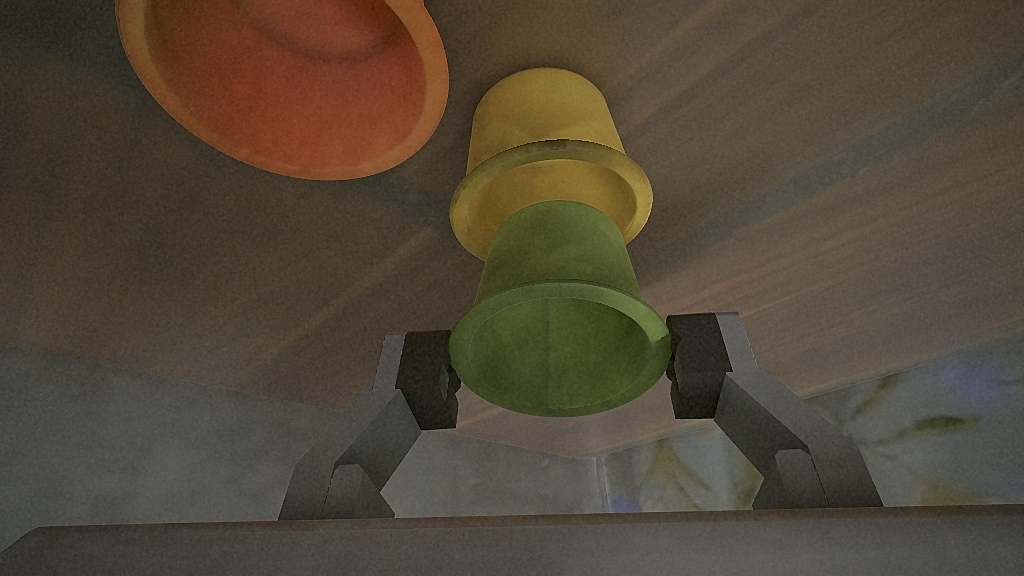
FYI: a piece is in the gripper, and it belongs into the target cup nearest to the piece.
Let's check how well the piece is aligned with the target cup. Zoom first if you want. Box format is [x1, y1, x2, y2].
[380, 90, 720, 430]
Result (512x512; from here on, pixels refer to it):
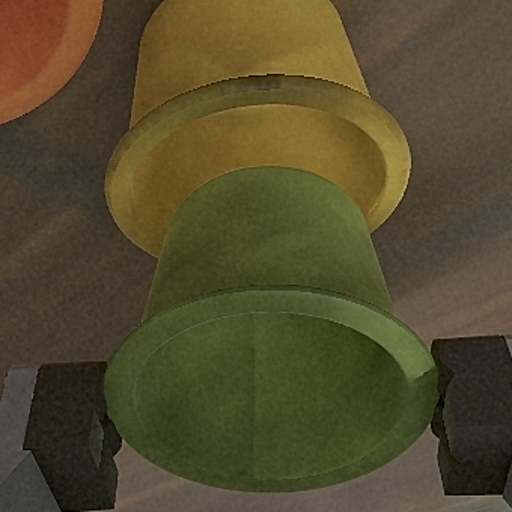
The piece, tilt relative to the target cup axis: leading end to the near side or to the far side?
far side
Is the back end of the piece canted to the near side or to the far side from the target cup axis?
near side
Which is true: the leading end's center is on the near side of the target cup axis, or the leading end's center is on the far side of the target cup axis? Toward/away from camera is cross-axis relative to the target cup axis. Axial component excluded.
far side
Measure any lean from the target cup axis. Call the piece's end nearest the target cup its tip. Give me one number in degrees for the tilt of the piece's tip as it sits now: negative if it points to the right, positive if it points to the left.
-4°
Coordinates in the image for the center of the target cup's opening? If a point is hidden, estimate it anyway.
[257, 197]
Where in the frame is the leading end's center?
[265, 243]
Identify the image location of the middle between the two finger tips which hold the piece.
[267, 367]
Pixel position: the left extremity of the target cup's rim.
[132, 212]
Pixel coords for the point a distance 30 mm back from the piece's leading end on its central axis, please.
[268, 370]
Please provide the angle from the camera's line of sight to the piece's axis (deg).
42°
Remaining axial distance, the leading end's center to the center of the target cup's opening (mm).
7.9 mm
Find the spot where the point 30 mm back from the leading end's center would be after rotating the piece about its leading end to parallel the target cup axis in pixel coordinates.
[283, 393]
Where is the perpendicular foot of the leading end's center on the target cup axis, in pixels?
[261, 232]
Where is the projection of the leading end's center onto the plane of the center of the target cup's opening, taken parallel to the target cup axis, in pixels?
[261, 208]
